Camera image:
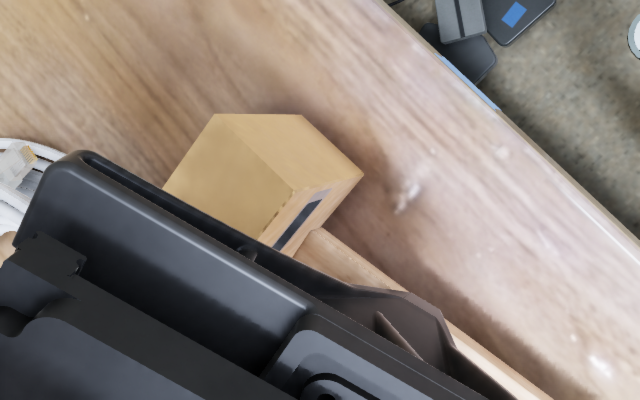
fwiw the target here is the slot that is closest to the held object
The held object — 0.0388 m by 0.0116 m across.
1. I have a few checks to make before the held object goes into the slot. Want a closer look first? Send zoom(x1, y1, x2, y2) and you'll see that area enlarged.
zoom(140, 160, 380, 400)
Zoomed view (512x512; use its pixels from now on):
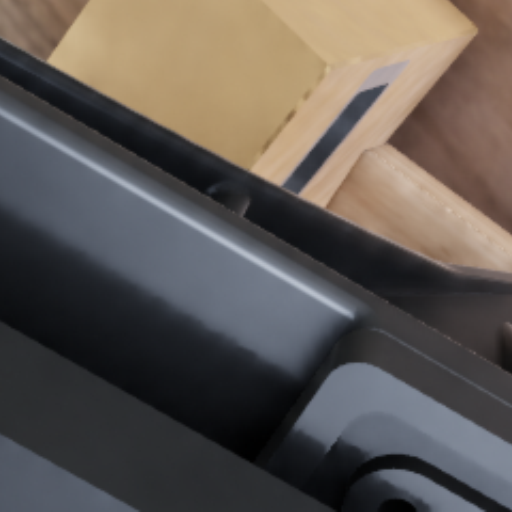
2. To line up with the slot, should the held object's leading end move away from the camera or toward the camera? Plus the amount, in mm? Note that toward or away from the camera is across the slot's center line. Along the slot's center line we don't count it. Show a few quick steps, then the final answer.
Leading end at x=307, y=244, slot at x=298, y=180
Gap along the axis ≈ 7.7 mm
Pushed straight in, it lands at x=272, y=209
Its miss has a component of 2.7 px away from the camera
Scale that way ≈ 1.29 px/mm
Offset = 2.7 / 1.29 = 2.1 mm
Answer: toward, 2.1 mm
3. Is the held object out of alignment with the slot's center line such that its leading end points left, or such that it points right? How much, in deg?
left, 7 degrees
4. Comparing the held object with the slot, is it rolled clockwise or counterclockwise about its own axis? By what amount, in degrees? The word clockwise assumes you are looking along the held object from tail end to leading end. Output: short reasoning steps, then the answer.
Across its leading end, its midline runs from x=241, y=341 to x=375, y=143
Matched to the slot, that would run from x=247, y=337 to x=370, y=145
So it's rolled about 7° clockwise
Answer: clockwise, 7 degrees
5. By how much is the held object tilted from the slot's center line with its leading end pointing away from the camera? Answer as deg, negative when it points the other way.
1
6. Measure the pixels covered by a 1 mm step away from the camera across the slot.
1.3
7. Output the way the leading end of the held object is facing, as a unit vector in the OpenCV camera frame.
[-0.79, -0.58, 0.21]
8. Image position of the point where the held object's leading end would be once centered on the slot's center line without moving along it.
x=333, y=214
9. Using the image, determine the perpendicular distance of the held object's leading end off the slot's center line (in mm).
6.4 mm
